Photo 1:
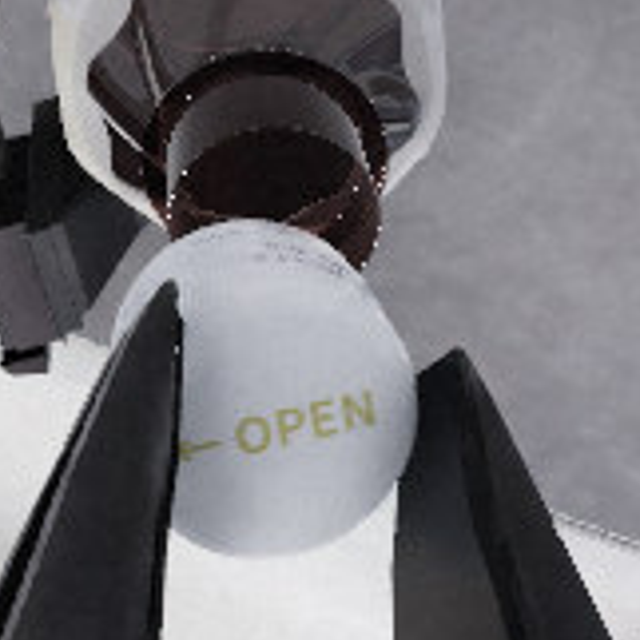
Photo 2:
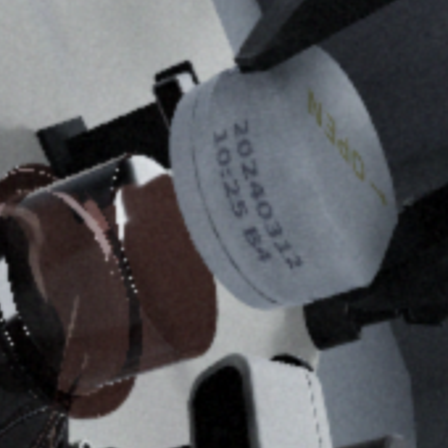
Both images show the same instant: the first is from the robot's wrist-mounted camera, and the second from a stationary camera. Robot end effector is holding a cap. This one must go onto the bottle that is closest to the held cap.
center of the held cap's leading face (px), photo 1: [244, 347]
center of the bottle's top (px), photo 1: [273, 223]
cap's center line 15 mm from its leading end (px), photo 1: [273, 425]
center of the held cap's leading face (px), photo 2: [242, 195]
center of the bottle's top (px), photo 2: [172, 252]
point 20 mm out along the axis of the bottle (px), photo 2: [336, 194]
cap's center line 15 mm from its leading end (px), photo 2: [348, 157]
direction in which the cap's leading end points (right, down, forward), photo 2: [-0.84, 0.29, 0.47]
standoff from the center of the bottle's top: 7 mm
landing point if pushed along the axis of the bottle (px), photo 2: [193, 213]
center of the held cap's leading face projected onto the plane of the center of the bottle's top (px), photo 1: [240, 307]

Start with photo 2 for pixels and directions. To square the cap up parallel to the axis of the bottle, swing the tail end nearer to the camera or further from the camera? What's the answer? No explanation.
further

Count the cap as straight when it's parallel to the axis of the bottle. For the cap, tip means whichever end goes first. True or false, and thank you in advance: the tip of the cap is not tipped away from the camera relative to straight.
False

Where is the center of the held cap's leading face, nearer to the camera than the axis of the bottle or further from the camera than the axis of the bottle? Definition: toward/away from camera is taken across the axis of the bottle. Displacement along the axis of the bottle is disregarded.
further

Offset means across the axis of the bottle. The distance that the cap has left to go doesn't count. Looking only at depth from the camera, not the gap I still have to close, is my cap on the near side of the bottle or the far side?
It's on the far side.

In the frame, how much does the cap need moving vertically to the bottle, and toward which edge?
4 mm, toward the bottom edge

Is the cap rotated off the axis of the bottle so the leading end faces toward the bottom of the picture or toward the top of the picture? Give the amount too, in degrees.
up, 1°

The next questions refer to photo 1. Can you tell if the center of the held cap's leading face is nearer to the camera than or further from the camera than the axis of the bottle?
further

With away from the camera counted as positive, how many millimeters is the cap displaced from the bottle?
11 mm

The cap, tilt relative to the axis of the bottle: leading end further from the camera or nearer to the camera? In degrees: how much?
further, 10°

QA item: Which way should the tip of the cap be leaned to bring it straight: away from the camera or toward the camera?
The tip should be leaned 10° toward the camera.
